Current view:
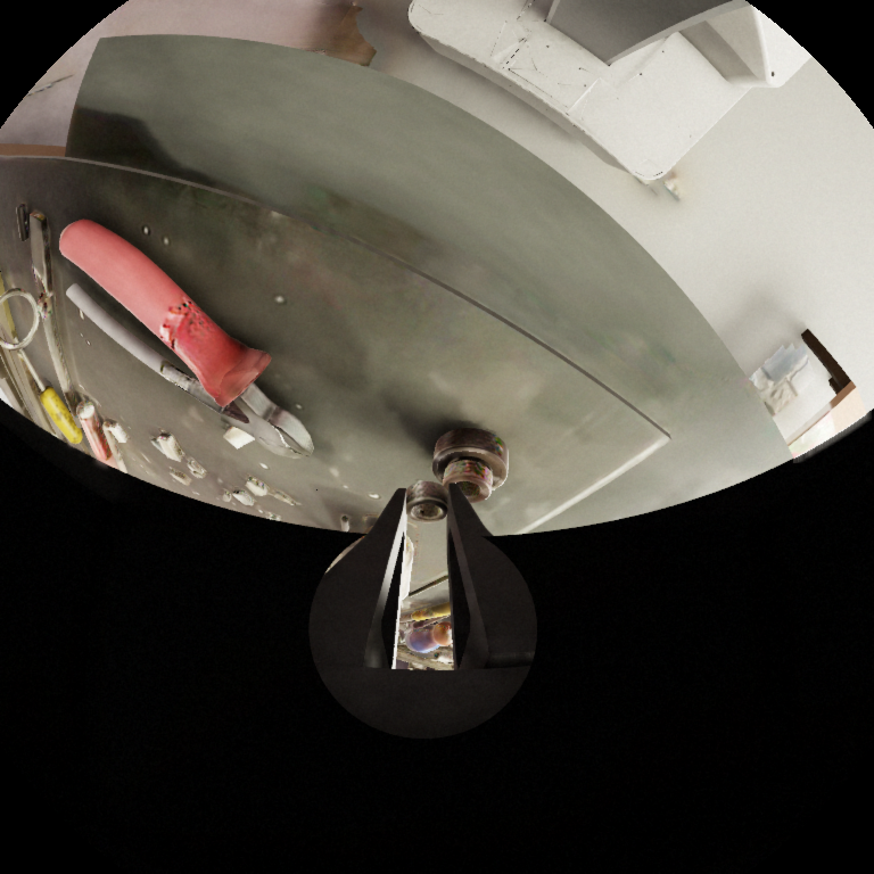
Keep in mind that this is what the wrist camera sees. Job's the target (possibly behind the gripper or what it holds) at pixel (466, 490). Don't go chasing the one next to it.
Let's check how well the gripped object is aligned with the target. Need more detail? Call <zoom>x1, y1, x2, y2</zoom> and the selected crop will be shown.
<zoom>290, 370, 510, 590</zoom>
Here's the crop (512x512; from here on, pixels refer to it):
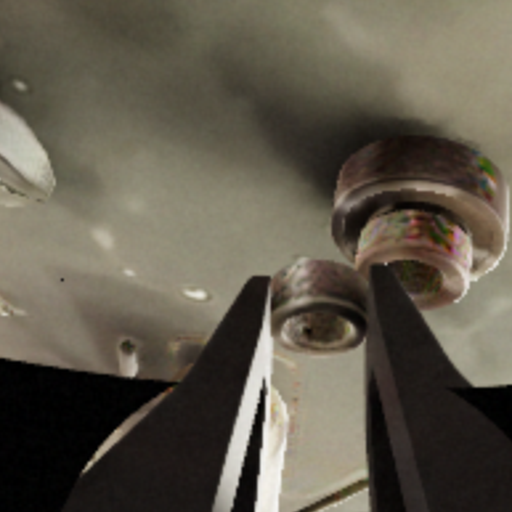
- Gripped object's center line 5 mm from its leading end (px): (318, 311)
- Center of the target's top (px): (411, 282)
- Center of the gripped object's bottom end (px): (319, 286)
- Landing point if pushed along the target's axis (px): (323, 264)
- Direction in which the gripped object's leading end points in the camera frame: [0.00, -0.72, 0.70]
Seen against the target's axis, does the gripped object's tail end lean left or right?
Right
